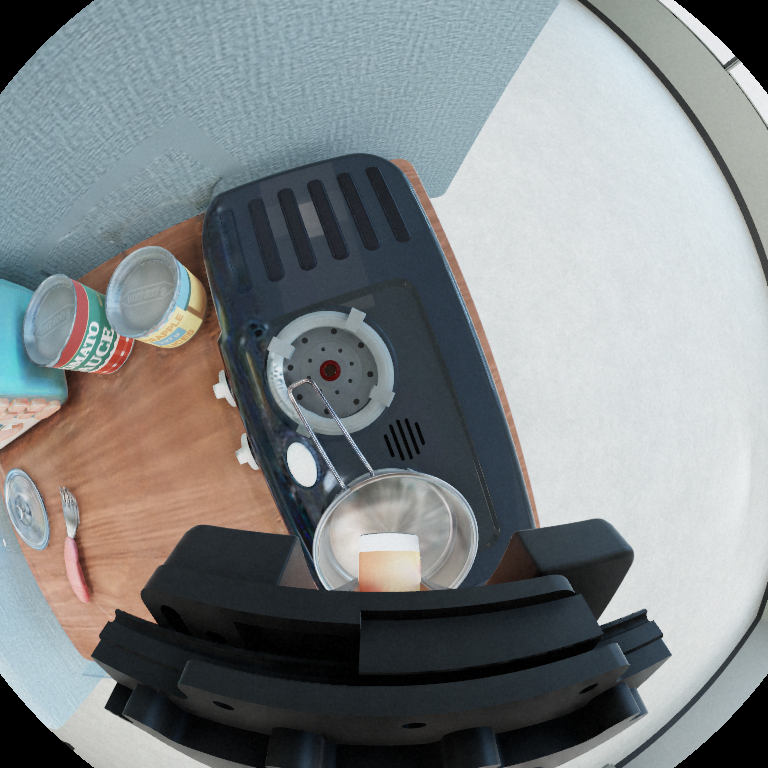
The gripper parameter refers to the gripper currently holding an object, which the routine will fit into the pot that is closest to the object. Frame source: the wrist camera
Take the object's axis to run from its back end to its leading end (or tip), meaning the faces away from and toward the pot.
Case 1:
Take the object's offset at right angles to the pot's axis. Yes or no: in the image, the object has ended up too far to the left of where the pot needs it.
Yes

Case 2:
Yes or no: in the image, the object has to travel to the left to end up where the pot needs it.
No

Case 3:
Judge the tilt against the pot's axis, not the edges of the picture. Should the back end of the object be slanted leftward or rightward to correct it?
It should be slanted rightward.

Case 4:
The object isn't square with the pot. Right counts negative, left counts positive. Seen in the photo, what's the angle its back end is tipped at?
10°

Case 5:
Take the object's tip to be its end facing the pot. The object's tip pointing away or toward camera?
toward

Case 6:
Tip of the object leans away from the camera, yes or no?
No

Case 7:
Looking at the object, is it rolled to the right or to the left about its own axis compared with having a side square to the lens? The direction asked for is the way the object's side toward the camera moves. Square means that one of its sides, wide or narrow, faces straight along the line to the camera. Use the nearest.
Right

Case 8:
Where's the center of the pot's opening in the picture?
[399, 553]

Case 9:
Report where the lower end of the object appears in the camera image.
[387, 575]

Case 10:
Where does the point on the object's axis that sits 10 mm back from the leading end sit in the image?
[388, 589]

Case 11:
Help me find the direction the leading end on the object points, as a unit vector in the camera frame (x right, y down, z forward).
[-0.02, -0.16, 0.99]

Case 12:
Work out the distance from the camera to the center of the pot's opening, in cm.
19.9 cm

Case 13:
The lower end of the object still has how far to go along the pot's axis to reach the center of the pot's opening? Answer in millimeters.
24.3 mm

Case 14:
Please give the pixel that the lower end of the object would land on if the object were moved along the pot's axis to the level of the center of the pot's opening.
[381, 555]
